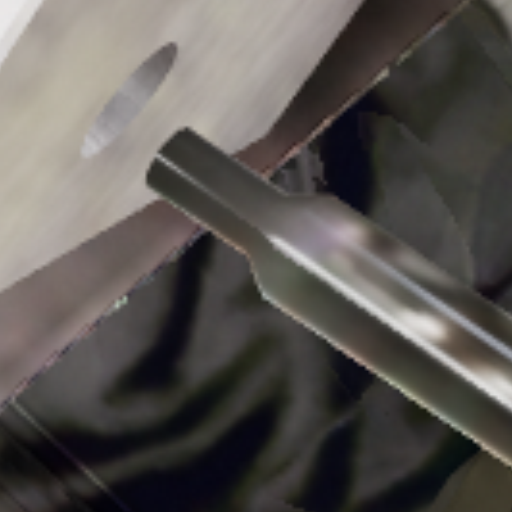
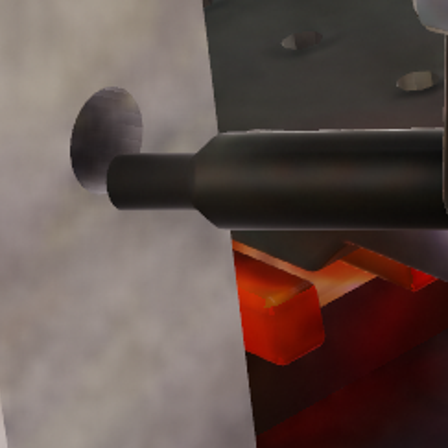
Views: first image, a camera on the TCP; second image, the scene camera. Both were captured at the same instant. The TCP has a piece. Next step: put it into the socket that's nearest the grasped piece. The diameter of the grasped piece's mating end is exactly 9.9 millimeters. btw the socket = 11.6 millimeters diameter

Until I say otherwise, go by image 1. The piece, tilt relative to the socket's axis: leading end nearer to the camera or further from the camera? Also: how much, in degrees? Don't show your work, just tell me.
9.9° further
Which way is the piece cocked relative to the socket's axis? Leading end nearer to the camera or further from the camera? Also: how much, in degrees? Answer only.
9.9° further
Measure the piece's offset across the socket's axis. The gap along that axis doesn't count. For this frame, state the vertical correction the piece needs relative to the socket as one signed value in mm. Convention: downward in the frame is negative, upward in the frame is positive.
+1.8 mm
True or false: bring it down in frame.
False
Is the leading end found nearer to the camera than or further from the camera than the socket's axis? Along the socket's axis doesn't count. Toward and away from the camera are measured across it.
further
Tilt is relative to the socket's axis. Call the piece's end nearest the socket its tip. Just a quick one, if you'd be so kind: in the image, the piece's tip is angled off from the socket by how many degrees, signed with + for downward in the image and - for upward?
+4.1°
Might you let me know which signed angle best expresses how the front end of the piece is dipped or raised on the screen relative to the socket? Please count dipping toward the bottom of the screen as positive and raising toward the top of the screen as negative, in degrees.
+4.1°
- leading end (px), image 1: [169, 158]
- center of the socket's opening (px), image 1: [130, 99]
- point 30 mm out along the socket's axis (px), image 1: [427, 335]
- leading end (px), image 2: [123, 182]
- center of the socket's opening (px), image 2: [106, 140]
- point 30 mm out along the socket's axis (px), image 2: [330, 186]
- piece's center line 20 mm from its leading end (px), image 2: [282, 180]
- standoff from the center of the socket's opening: 4.5 mm
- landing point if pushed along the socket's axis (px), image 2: [90, 175]
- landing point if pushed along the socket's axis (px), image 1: [124, 122]
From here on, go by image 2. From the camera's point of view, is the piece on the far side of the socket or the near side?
The near side
